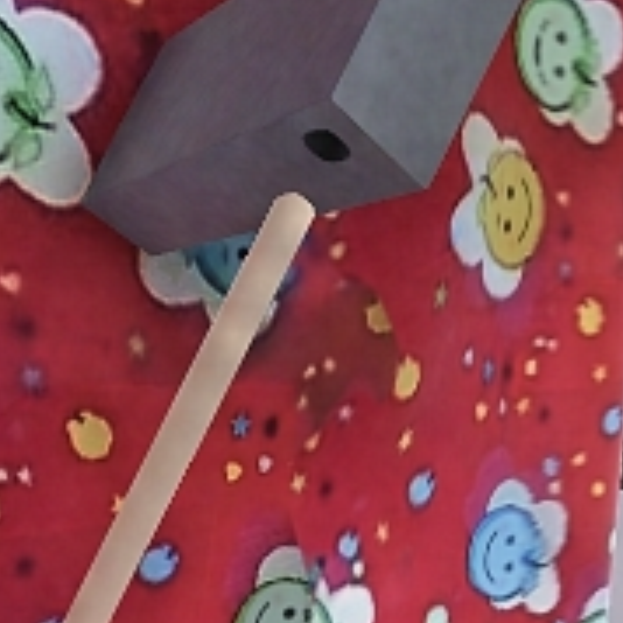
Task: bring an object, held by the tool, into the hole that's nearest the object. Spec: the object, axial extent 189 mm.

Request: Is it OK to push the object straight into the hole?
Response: Not yet. Shift the object 2.5 mm farther from the camera. Then guide it straight in.

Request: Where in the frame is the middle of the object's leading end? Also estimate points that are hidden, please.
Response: [297, 203]

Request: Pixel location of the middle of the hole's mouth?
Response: [326, 146]

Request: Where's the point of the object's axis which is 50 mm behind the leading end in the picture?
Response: [112, 569]

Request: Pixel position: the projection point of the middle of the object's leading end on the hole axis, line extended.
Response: [293, 212]

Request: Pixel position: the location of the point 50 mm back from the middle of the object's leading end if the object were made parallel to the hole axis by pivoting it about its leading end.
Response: [113, 569]

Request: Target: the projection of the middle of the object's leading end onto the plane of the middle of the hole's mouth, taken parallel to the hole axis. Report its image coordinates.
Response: [330, 135]
